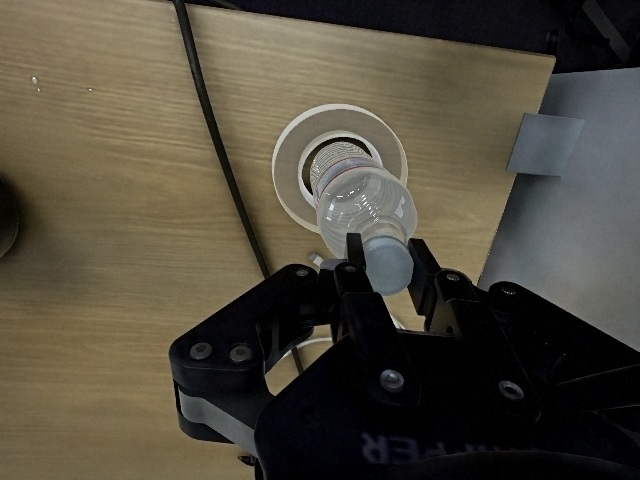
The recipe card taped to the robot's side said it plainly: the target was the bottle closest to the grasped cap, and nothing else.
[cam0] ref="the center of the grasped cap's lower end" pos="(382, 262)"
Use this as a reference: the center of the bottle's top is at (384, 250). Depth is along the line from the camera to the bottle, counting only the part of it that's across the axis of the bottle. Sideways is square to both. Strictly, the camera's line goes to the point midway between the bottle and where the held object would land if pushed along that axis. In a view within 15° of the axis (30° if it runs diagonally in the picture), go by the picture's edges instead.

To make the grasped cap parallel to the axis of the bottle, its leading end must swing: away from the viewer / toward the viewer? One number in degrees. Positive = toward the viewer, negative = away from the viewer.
+10
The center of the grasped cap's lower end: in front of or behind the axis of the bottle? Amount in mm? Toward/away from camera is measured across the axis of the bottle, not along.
2.4 mm behind
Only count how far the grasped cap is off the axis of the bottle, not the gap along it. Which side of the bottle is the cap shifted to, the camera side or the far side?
The far side, 2.4 mm.
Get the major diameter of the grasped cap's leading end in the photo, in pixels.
58
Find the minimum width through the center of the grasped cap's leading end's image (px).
54
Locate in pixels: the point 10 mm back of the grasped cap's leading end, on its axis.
(385, 269)
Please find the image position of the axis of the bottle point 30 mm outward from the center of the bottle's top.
(401, 280)
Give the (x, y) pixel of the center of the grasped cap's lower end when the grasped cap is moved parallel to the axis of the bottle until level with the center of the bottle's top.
(379, 257)
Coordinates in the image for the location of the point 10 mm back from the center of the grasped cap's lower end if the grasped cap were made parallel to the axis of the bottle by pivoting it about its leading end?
(387, 272)
